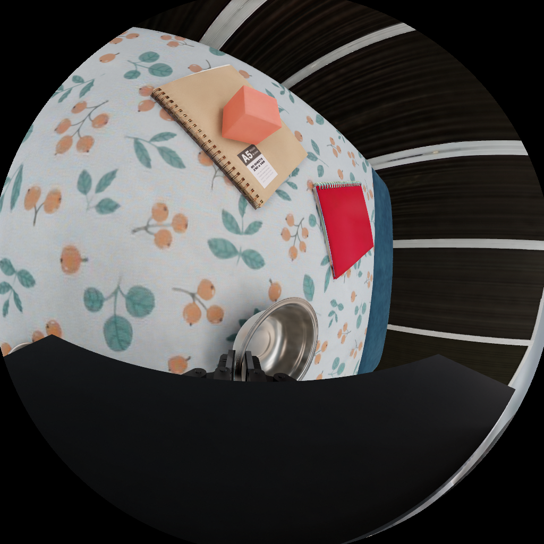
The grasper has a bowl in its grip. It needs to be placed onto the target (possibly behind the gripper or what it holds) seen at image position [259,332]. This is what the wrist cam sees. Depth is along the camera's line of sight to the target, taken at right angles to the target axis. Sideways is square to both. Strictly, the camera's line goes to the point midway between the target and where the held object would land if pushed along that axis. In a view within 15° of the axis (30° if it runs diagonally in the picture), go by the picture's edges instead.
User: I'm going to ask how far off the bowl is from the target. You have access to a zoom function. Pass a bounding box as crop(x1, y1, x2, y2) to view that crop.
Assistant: crop(110, 170, 400, 460)
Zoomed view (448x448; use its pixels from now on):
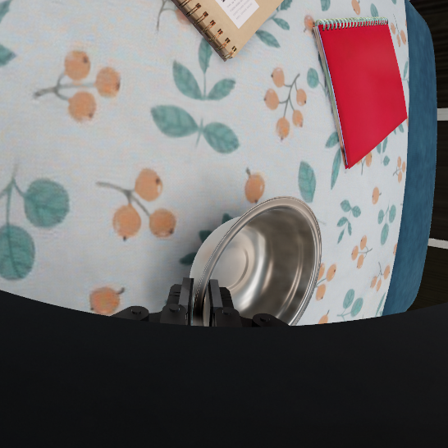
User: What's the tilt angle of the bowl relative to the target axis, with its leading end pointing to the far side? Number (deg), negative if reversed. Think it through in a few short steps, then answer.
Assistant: Leading end at (228, 267)
30 mm back along its center line: (255, 280)
If it were straight, that would be at (252, 279)
The difference has a component of 3.0 px to the far side
At about 0.93 px/mm, that's 3.0 / 0.93 = 3.2 mm
Its back end leans asin(3.2 / 30) = 6° that way, so its leading end points to the near side
So: -6
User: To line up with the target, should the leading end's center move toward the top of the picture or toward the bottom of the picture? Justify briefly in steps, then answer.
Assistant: Leading end at (228, 267), target at (230, 251)
Gap along the axis ≈ 6.5 mm
Pushed straight on, it lands at (223, 264)
Its miss has a component of 15.3 px toward the bottom of the picture
Scale that way ≈ 1.21 px/mm
Offset = 15.3 / 1.21 = 12.6 mm
So: Up
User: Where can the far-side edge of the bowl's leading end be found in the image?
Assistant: (252, 278)
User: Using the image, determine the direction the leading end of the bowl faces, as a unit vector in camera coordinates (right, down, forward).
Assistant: [-0.71, -0.08, 0.70]
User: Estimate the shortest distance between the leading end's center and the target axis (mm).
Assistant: 12.7 mm
